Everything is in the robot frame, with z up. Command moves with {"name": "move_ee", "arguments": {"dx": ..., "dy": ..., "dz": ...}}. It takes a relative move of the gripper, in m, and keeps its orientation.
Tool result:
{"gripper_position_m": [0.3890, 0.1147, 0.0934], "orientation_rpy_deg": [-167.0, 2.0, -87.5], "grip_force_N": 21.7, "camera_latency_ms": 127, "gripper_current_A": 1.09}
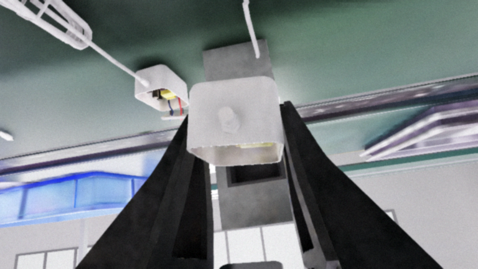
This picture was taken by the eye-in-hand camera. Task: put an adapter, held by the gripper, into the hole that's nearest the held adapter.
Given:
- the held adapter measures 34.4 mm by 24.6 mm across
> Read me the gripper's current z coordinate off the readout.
0.0934

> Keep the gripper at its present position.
{"name": "move_ee", "arguments": {"dx": 0.0000, "dy": 0.0000, "dz": 0.0000}}
